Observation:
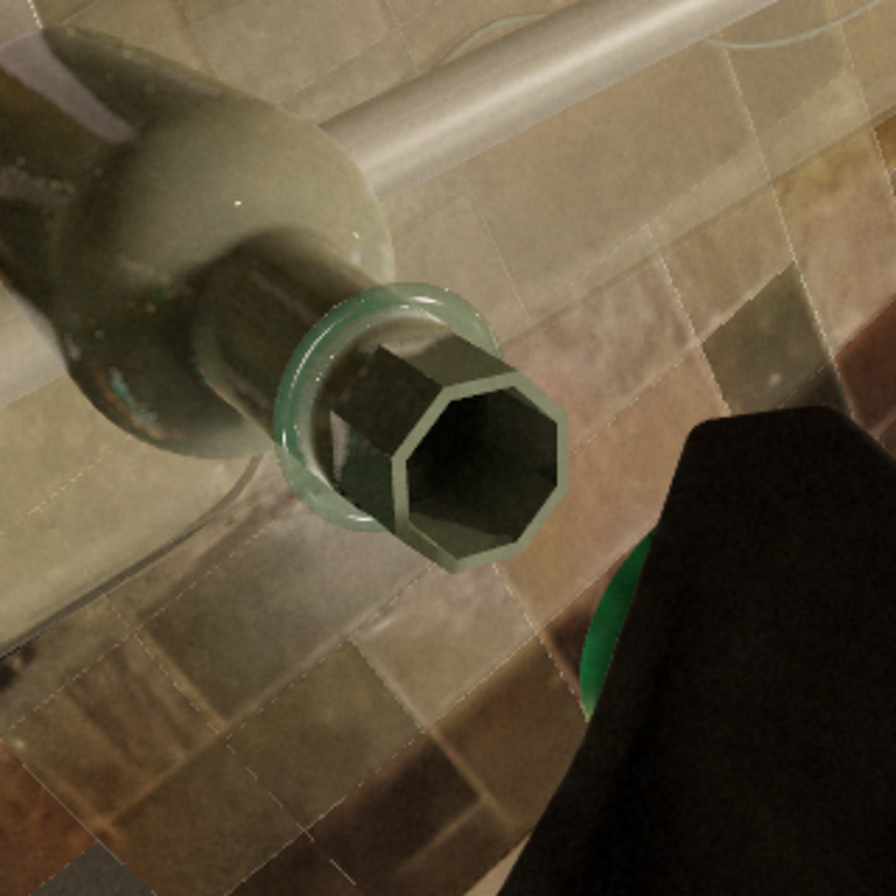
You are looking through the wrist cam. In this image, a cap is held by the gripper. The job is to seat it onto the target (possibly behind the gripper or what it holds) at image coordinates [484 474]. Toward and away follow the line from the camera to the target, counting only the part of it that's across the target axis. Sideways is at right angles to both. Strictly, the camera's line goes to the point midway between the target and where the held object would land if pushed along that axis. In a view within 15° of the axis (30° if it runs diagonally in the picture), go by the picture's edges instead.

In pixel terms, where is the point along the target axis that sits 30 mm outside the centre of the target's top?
[696, 615]
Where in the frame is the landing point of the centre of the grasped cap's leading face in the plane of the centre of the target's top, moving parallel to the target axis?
[525, 506]
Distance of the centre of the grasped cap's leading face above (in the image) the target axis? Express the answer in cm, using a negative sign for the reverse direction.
-0.03
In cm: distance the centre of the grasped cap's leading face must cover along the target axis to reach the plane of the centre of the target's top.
2.62 cm
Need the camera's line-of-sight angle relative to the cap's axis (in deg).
51.9
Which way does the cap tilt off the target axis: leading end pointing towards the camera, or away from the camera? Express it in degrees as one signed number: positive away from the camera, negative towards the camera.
-1.4
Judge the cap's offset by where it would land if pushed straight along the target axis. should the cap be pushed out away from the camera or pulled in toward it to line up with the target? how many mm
pulled in toward the camera, 6.3 mm
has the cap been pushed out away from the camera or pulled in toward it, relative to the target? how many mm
pushed out away from the camera, 6.3 mm
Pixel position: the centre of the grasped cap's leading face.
[706, 626]
